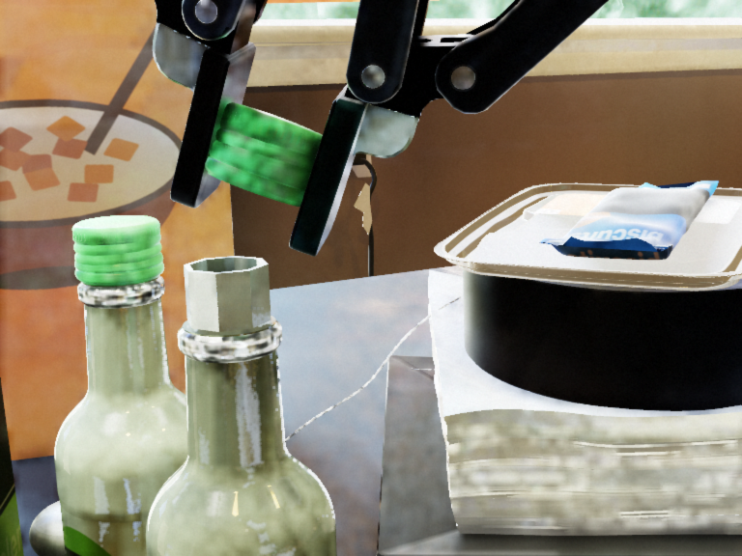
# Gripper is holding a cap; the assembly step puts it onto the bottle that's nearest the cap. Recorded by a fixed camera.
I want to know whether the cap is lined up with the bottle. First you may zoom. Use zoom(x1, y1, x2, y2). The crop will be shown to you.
zoom(130, 60, 420, 350)
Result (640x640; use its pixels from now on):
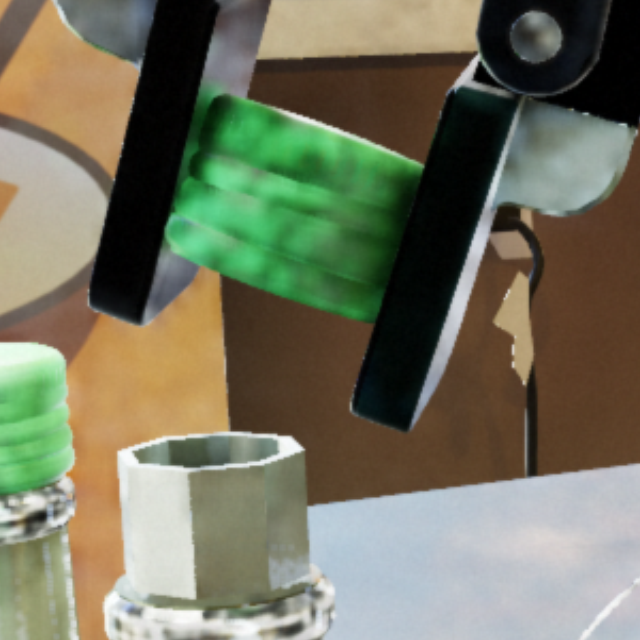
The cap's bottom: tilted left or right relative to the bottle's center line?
Left
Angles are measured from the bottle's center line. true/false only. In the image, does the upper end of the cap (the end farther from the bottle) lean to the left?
false
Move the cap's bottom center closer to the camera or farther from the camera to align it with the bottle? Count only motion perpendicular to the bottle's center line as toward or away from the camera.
Farther
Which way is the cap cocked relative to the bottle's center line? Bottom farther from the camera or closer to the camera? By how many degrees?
3 degrees closer
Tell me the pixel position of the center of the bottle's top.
[210, 450]
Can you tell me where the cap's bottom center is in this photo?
[275, 287]
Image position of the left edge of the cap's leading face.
[158, 245]
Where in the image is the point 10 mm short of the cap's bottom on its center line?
[307, 197]
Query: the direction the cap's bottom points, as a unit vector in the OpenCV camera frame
[-0.34, 0.93, 0.10]
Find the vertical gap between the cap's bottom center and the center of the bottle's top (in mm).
18.5
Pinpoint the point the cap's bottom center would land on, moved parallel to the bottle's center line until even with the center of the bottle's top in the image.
[284, 459]
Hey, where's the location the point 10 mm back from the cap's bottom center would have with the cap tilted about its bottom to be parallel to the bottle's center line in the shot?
[270, 191]
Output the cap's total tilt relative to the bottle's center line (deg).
22
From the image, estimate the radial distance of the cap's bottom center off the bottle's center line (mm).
10.2
